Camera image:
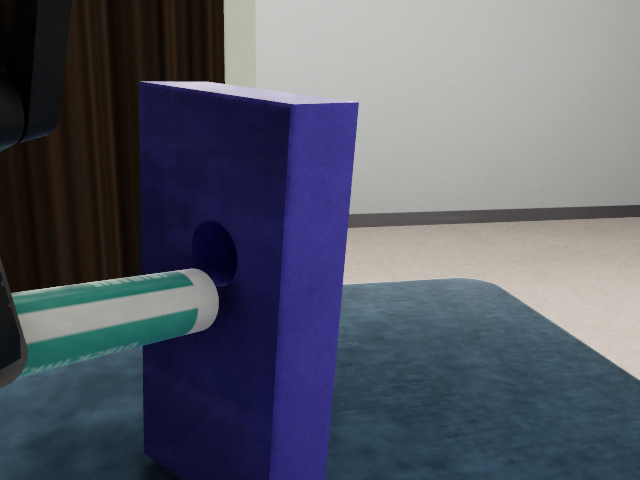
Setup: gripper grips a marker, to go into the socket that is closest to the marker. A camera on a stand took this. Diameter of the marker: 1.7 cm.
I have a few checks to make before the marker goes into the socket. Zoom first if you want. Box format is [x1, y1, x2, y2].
[0, 90, 380, 470]
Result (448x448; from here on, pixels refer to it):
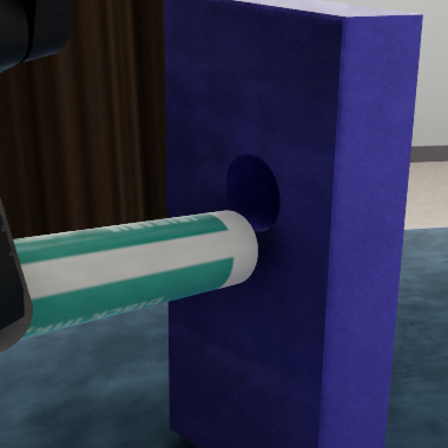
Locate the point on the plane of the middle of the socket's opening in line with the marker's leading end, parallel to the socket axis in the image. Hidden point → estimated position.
x=253, y=239
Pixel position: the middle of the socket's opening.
x=252, y=192
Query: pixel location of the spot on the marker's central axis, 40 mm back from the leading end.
x=76, y=276
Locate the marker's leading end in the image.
x=231, y=247
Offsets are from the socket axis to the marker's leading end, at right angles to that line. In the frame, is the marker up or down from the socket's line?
It's down from the line in the frame.
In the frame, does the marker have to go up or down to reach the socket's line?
It has to go up in the frame.
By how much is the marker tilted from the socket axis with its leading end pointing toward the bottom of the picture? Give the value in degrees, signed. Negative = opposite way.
6
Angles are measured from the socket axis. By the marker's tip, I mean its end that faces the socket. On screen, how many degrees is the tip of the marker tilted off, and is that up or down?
6°, down
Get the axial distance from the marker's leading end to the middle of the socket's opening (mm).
6.7 mm
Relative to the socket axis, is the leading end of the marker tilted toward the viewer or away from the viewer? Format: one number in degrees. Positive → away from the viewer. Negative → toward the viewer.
8
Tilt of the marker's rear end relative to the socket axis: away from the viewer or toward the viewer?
Toward
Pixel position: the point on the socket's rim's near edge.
x=277, y=184
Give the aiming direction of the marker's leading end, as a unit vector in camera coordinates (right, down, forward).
[0.54, -0.06, 0.84]
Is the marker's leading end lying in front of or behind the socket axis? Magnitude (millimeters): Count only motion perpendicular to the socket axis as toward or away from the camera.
Behind, 4.6 mm
